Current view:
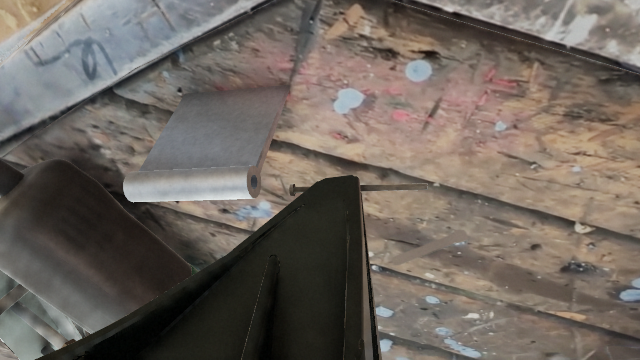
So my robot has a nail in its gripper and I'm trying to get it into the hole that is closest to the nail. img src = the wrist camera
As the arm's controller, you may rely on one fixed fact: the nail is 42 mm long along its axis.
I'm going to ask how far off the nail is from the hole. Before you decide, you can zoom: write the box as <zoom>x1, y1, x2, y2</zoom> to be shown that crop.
<zoom>210, 110, 380, 280</zoom>
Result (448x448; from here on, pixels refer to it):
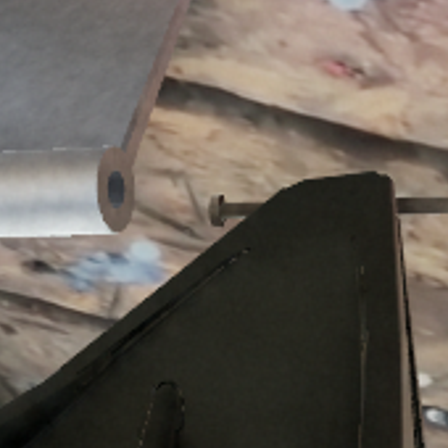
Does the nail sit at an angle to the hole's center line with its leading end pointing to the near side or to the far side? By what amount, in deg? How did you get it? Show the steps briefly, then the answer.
If it were straight, the nail would be seen about 67° from end-on
It's seen about 74° from end-on
Its back end leans 74 - 67 = 7° to the far side, so its leading end points to the near side
Final answer: near side, 7°
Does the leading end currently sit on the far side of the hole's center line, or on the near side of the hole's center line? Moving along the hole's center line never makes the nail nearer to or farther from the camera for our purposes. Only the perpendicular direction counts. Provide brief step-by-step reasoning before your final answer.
Leading end at x=213, y=211, hole at x=116, y=189
Gap along the axis ≈ 14.1 mm
Pushed straight in, it lands at x=106, y=214
Its miss has a component of 11.0 px to the near side
Scale that way ≈ 3.71 px/mm
Offset = 11.0 / 3.71 = 3.0 mm
Final answer: near side
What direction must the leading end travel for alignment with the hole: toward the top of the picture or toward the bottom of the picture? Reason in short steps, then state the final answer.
Leading end at x=213, y=211, hole at x=116, y=189
Gap along the axis ≈ 14.1 mm
Pushed straight in, it lands at x=106, y=214
Its miss has a component of 24.8 px toward the bottom of the picture
Scale that way ≈ 8.17 px/mm
Offset = 24.8 / 8.17 = 3.0 mm
Final answer: up
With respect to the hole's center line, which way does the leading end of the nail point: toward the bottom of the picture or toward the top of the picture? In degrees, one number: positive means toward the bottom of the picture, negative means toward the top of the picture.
-1
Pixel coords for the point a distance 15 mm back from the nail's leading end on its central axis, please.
x=338, y=207
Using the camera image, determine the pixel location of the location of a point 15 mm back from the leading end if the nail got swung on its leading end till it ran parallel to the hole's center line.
x=334, y=206
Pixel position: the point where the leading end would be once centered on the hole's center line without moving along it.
x=222, y=185
